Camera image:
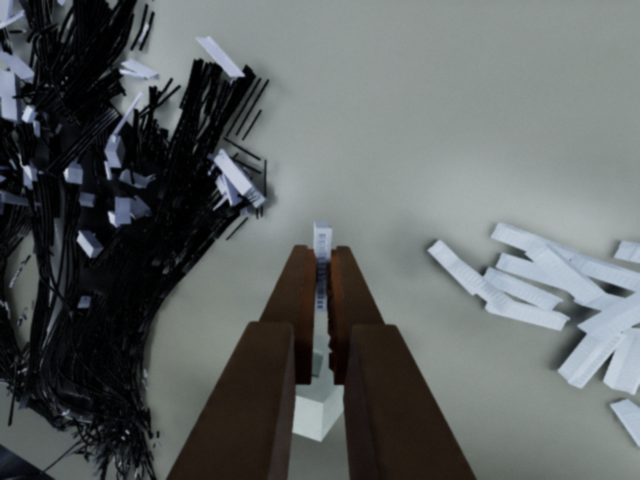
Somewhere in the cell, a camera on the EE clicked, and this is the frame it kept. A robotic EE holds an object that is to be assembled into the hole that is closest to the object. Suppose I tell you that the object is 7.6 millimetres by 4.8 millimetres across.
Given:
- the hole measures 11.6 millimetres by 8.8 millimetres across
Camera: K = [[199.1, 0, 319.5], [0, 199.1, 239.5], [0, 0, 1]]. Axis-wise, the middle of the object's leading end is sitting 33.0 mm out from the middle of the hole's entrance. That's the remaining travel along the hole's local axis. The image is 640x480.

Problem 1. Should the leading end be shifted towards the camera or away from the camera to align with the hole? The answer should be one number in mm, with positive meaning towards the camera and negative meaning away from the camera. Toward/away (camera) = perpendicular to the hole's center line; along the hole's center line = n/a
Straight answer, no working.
-0.5
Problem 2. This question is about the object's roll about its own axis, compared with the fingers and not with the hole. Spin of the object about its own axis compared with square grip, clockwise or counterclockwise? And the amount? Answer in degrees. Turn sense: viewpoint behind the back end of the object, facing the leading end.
Counterclockwise, 5°
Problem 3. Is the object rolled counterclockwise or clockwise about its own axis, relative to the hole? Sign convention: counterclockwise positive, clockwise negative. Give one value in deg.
18
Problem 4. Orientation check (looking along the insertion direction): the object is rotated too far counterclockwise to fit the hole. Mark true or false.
True
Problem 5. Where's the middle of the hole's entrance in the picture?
(312, 361)
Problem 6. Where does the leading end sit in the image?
(319, 304)
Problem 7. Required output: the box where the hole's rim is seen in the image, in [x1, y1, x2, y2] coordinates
[298, 347, 324, 377]
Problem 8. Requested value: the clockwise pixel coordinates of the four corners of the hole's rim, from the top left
(306, 347), (324, 352), (318, 377), (298, 372)
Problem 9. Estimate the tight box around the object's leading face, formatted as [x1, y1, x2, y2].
[312, 297, 327, 313]
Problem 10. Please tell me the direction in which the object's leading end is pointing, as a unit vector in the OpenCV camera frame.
[-0.03, 0.91, 0.41]
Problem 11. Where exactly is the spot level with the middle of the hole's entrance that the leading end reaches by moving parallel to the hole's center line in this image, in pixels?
(317, 363)
